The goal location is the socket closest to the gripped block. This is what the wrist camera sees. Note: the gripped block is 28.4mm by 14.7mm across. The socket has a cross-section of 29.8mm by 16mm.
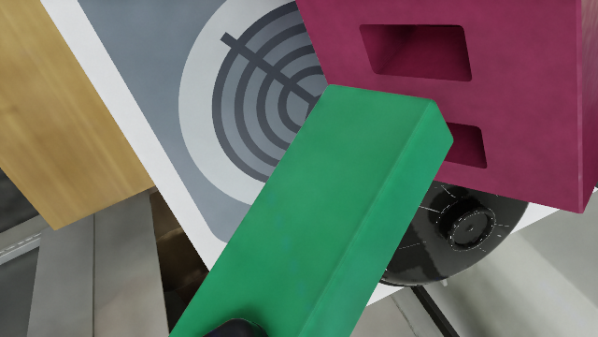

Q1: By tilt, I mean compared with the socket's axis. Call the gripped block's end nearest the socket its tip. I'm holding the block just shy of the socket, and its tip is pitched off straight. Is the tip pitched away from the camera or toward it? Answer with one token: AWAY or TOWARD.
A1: TOWARD

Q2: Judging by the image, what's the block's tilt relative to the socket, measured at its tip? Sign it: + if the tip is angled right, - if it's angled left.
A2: -8°

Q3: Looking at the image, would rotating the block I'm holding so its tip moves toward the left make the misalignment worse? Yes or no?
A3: Yes

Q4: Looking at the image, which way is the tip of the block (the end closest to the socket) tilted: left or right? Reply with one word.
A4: left

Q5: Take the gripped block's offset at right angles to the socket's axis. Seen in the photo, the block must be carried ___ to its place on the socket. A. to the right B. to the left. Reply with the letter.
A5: B

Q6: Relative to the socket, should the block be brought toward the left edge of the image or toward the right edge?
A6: It should be brought toward the left edge.

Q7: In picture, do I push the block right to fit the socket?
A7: No

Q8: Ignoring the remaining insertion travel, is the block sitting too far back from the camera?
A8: No.

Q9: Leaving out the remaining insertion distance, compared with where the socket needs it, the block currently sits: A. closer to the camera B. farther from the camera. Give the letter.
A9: A
